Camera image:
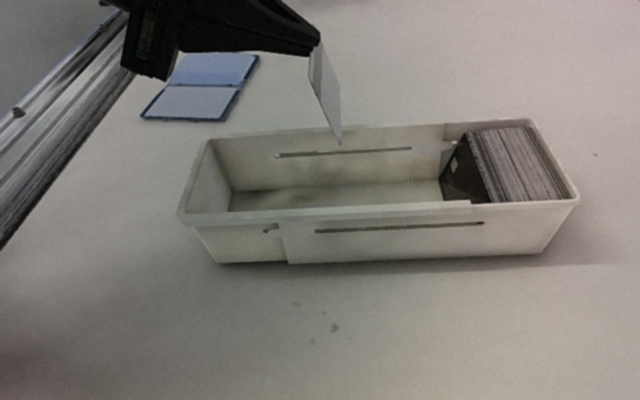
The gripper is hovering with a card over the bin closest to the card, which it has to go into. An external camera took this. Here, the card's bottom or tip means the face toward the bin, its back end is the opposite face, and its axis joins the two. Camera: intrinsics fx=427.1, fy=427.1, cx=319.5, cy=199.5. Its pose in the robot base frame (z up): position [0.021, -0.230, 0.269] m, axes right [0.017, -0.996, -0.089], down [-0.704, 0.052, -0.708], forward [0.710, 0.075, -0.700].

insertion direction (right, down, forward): [0.09, 0.71, 0.70]
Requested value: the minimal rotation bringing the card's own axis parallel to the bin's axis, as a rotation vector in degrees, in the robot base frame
[17, -2, 0]
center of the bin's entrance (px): (370, 164)
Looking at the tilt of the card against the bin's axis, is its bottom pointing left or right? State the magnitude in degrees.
right, 17°
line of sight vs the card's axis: 61°
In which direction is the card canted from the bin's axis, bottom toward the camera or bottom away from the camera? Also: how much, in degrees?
toward, 2°
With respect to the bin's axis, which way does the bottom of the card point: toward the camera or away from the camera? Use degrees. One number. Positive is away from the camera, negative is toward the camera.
-2
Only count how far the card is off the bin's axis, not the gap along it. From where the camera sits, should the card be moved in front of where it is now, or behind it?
in front
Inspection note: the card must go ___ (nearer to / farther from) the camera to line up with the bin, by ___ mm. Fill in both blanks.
Nearer to, 16 mm
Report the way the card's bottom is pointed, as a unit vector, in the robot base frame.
[-0.04, -0.29, -0.95]
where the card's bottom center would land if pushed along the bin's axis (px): (342, 152)
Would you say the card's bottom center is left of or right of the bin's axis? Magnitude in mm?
left, 20 mm
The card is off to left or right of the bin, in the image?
Left
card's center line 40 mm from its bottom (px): (319, 64)
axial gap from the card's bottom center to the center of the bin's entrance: 35 mm
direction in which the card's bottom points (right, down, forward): [0.38, 0.69, 0.62]
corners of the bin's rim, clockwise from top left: (210, 138), (531, 117), (580, 198), (183, 218)
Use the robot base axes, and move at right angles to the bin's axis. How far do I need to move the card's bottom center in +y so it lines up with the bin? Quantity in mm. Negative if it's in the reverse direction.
-20
